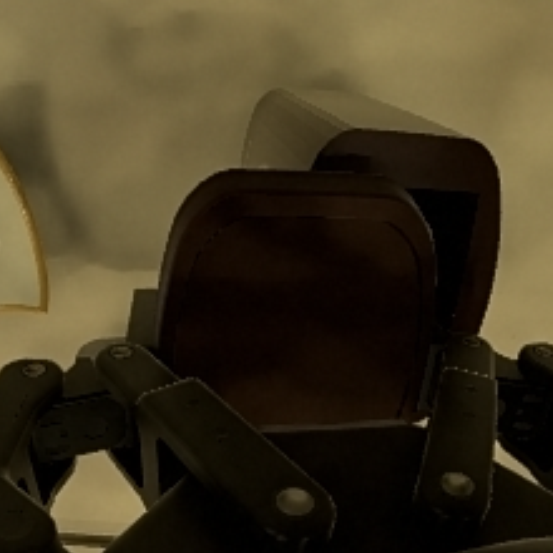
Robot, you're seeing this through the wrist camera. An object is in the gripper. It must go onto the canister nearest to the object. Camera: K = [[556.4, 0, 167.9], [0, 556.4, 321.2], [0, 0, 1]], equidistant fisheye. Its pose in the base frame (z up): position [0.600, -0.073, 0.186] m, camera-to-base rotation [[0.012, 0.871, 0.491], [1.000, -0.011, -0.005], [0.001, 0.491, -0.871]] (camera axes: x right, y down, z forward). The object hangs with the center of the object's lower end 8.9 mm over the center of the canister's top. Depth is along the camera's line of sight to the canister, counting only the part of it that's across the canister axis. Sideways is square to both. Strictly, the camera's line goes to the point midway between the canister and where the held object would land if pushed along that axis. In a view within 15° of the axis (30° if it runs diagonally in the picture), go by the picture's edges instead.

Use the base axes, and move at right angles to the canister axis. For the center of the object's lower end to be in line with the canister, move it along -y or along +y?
+y
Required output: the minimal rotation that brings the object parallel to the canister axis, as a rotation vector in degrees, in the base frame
[-1, 0, 0]
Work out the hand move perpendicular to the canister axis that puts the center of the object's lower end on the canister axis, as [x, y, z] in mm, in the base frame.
[-11.8, 30.4, 0.0]
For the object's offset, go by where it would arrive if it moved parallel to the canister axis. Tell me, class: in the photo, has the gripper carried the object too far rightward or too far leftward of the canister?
It has carried it too far leftward.
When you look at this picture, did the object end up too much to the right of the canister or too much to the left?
left
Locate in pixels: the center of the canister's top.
(393, 298)
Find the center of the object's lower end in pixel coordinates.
(289, 354)
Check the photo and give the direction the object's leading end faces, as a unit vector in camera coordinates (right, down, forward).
[0.01, -0.49, 0.87]
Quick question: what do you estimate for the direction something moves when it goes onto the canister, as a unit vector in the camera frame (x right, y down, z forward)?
[0.00, -0.49, 0.87]
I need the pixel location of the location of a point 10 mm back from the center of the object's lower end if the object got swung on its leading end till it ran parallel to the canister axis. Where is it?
(296, 376)
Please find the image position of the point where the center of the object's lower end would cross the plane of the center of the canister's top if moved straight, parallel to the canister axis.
(283, 337)
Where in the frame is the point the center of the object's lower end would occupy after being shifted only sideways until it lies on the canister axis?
(404, 314)
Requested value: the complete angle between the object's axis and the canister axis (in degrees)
1 degree
